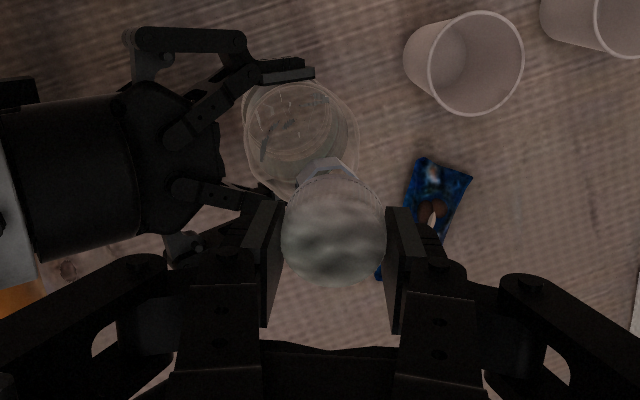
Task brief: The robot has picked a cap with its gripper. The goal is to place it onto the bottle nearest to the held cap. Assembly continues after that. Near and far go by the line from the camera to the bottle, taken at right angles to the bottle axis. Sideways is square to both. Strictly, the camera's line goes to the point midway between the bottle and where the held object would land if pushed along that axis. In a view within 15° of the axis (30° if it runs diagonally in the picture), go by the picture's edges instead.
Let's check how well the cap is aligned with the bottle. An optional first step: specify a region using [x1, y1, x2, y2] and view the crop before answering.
[230, 100, 430, 300]
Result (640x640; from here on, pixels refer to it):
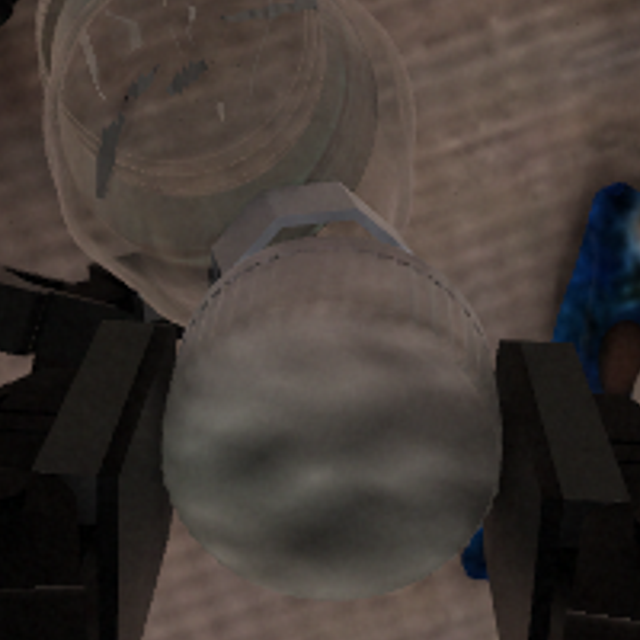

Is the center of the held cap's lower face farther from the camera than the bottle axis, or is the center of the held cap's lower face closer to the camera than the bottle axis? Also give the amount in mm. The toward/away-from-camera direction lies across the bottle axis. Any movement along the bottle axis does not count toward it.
8.3 mm closer

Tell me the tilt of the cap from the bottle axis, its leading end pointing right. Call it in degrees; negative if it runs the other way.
13

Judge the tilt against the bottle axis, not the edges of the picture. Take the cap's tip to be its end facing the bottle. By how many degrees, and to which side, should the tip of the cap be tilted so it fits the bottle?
13° to the left

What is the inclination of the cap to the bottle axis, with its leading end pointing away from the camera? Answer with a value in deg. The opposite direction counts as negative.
-1

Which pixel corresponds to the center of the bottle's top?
[322, 306]

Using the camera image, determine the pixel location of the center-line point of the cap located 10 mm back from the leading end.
[332, 428]

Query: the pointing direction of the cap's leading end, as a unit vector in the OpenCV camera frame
[0.05, -0.43, 0.90]

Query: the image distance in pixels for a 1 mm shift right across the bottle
8.0

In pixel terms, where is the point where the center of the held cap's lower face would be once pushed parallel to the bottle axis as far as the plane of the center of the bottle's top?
[275, 259]

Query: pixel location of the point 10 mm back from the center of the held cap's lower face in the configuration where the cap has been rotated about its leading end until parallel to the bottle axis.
[353, 417]
